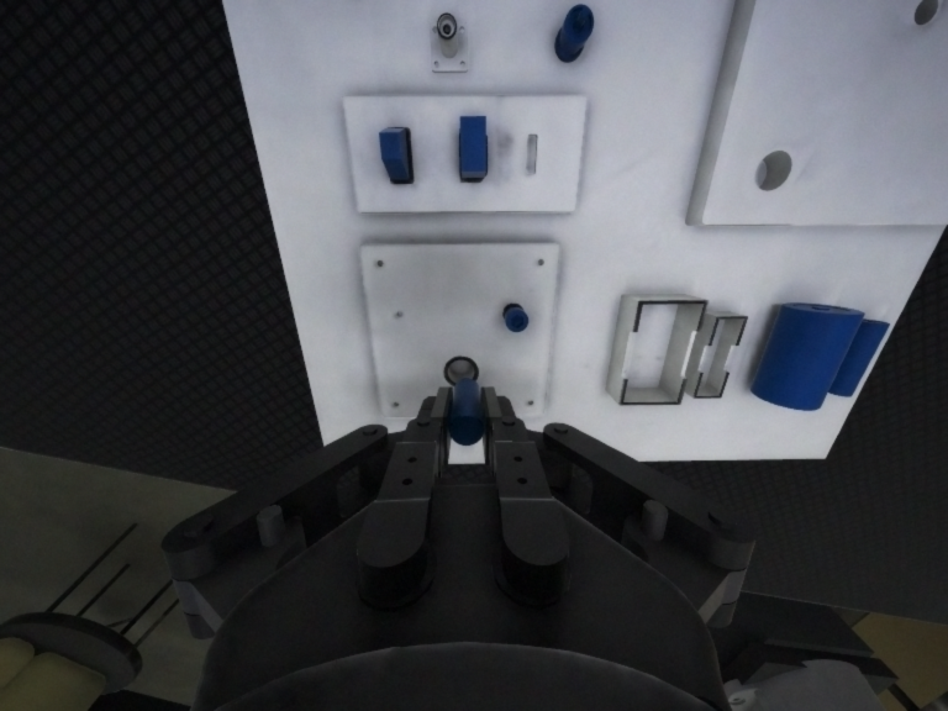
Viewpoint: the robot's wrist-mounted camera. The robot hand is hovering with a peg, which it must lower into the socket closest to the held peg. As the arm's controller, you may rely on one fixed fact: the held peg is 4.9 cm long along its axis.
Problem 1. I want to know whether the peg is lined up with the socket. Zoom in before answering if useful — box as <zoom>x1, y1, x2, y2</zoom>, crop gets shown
<zoom>400, 340, 530, 470</zoom>
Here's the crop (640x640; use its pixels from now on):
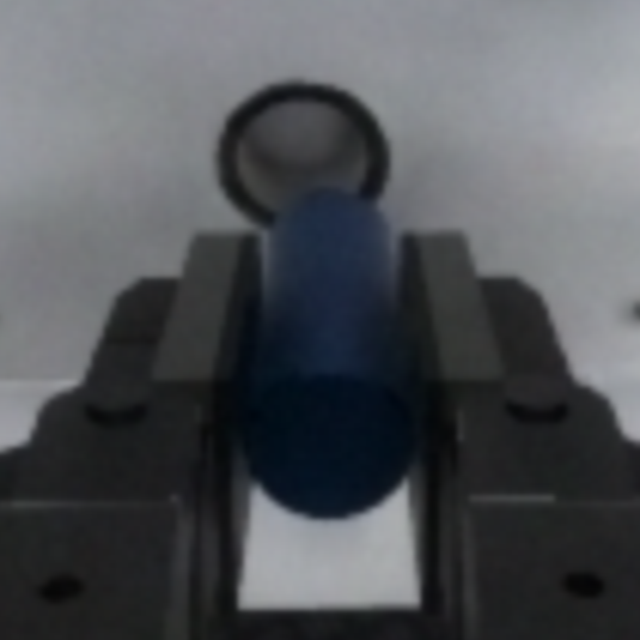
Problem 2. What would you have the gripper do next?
Swing the peg's rear end 6° away from the camera, pivoting on its leading end. Shift the peg 4.1 mm left and 5.3 mm towards the camera. Then slide it straight in.
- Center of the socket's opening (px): (302, 161)
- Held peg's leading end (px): (330, 247)
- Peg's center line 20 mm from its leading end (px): (330, 314)
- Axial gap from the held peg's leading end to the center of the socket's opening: 13.8 mm
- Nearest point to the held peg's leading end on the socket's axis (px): (299, 207)
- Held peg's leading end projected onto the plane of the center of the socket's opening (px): (331, 198)
